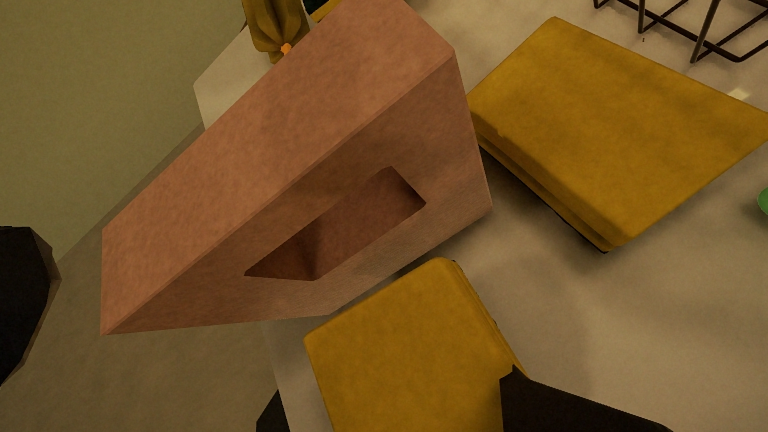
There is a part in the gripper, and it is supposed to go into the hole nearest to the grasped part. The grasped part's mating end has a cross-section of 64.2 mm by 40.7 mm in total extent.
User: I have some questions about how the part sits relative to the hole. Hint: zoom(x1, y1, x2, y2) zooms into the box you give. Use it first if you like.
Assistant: zoom(150, 22, 560, 432)
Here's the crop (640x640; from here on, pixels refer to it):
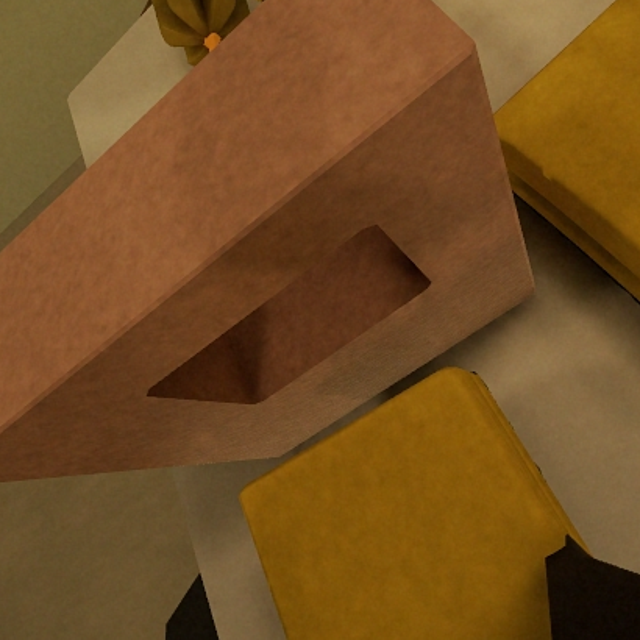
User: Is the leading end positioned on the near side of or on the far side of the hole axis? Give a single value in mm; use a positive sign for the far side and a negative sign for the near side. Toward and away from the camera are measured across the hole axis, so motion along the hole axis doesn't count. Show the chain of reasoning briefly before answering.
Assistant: Leading end at (366, 424), hole at (302, 334)
Gap along the axis ≈ 22.1 mm
Pushed straight in, it lands at (334, 357)
Its miss has a component of 34.1 px to the far side
Scale that way ≈ 1.47 px/mm
Offset = 34.1 / 1.47 = 23.2 mm
Answer: 23.2
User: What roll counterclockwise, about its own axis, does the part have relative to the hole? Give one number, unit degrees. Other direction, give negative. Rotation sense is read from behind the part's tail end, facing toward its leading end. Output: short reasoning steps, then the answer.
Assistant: Across its leading end, its midline runs from (279, 477) to (465, 366)
Matched to the hole, that would run from (279, 476) to (465, 366)
So it's rolled about 0°
Answer: 0
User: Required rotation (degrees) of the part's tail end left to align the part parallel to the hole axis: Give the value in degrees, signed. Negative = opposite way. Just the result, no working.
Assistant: 0
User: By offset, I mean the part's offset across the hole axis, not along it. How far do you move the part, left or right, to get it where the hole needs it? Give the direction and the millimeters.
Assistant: 5.3 mm left
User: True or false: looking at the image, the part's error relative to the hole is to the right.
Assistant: True
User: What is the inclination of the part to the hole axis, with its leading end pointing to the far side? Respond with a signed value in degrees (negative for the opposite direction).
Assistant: -4
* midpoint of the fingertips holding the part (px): (461, 603)
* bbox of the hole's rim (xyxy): [139, 220, 434, 405]
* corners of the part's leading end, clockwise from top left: (234, 489), (448, 359), (476, 371), (312, 467)
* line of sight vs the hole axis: 64 degrees
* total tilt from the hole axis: 4 degrees
